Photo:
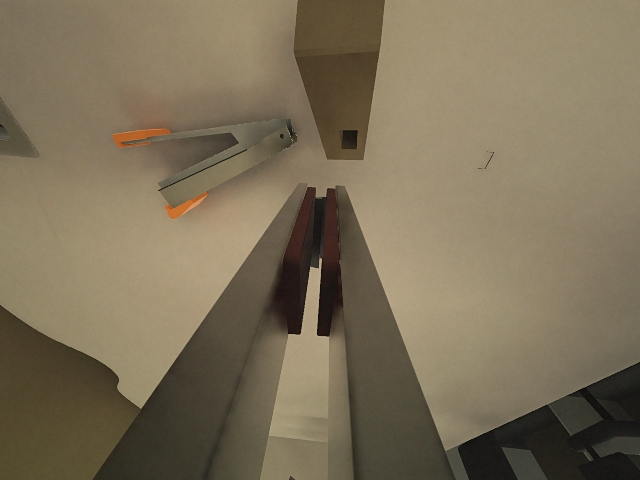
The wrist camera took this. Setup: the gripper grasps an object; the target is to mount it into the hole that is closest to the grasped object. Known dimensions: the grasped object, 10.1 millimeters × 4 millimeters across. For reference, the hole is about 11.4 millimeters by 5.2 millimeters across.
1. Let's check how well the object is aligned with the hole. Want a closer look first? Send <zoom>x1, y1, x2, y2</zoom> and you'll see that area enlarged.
<zoom>200, 100, 420, 320</zoom>
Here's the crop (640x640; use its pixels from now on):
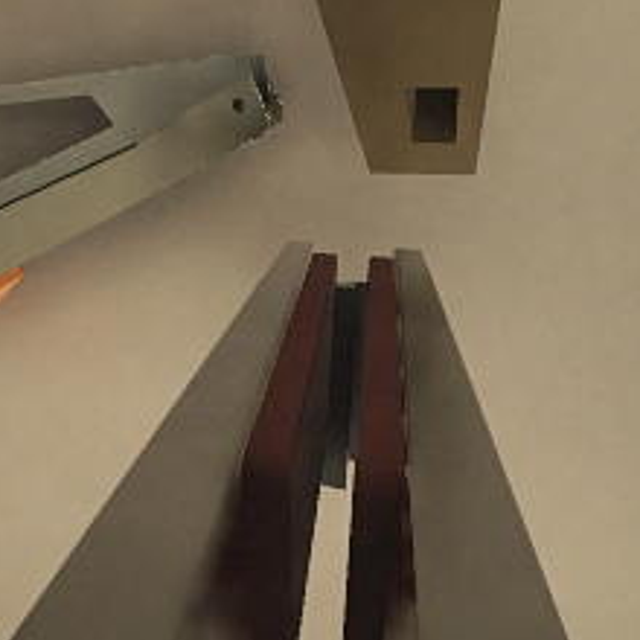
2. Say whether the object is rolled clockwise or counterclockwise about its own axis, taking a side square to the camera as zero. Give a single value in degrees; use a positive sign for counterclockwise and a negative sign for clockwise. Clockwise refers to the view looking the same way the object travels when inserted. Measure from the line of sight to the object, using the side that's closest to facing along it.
18
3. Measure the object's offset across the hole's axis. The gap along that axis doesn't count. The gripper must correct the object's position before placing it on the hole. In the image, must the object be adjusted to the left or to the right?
To the right
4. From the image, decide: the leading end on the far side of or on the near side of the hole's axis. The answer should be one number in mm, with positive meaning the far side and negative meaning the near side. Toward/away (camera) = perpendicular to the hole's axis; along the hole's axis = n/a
9.2
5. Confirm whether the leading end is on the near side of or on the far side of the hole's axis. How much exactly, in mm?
far side, 9.2 mm
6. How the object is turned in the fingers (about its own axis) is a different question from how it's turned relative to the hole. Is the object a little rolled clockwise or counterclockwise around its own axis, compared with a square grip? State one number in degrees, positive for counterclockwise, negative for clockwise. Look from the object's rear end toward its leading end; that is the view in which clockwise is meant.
17
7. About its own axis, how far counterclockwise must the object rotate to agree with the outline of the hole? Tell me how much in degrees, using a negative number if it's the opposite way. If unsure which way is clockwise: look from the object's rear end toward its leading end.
-8
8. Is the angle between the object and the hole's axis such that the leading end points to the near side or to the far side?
near side
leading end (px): (356, 284)
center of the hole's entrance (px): (432, 118)
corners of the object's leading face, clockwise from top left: (326, 285), (353, 281), (382, 283), (358, 288)
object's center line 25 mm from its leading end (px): (343, 466)
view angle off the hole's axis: 63°
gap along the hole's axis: 16.6 mm
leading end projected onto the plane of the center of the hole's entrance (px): (367, 151)
